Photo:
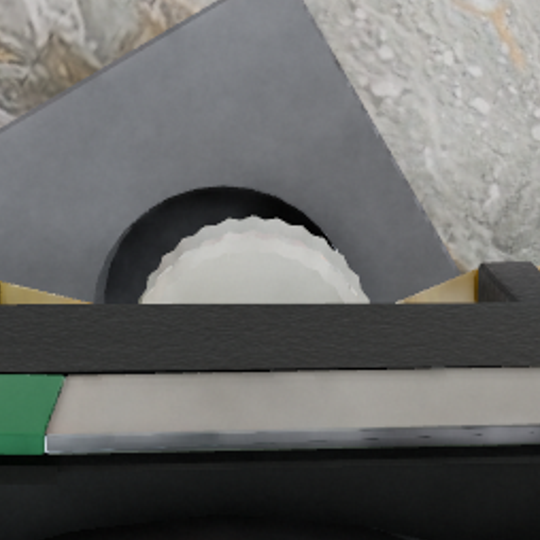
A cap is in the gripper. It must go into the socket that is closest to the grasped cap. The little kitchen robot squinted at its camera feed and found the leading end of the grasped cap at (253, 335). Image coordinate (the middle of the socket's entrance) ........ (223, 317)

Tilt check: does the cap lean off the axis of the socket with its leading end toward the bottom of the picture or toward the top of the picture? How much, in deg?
Down, 1°
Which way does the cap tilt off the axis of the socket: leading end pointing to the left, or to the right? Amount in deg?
Right, 1°
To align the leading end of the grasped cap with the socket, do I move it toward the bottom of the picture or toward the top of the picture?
Up
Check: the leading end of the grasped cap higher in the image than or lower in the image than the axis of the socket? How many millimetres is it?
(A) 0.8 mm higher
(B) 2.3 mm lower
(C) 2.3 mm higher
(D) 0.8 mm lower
B
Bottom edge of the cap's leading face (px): (253, 454)
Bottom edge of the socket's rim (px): (223, 448)
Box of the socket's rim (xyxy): [92, 185, 355, 448]
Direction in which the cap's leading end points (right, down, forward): [0.03, -0.02, 1.00]
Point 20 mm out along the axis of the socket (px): (219, 344)
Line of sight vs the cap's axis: 9°
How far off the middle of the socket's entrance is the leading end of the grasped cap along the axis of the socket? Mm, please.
Hard to tell from nearly end-on: probably 0 to 4 mm. A look from the side would settle it.
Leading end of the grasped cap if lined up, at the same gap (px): (223, 318)
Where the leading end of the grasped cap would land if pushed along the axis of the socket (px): (253, 334)
